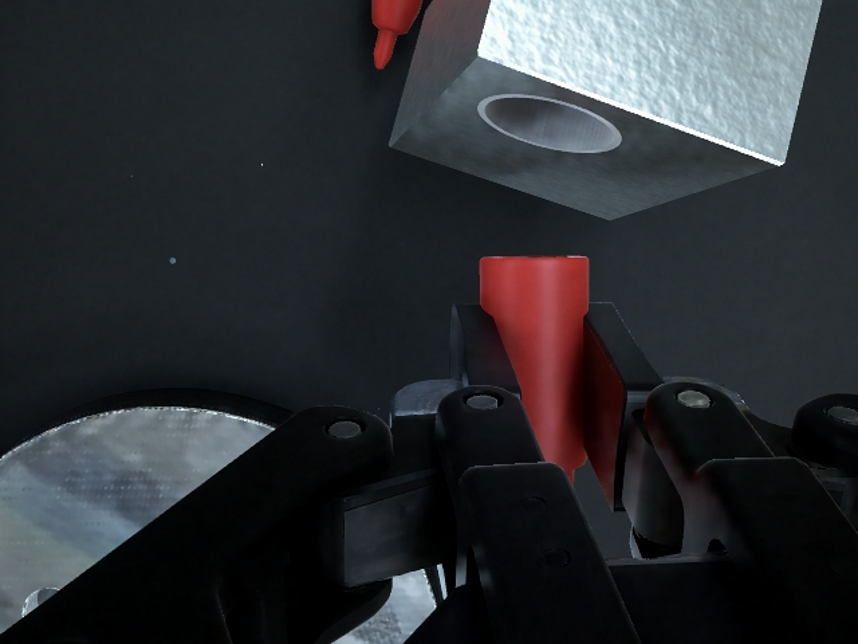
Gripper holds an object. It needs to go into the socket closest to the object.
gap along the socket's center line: 22 mm
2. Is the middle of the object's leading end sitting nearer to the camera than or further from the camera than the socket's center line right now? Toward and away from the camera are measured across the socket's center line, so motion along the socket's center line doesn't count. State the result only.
further
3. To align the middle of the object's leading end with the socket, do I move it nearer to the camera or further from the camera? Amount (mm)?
nearer, 4 mm
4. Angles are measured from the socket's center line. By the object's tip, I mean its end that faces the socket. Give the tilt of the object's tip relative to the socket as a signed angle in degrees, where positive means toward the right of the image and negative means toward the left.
-15°
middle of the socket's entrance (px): (548, 125)
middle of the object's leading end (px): (533, 256)
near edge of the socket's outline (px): (553, 102)
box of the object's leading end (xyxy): [479, 255, 588, 258]
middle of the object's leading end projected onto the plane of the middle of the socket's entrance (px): (564, 136)
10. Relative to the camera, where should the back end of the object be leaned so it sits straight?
Toward the camera
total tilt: 19°
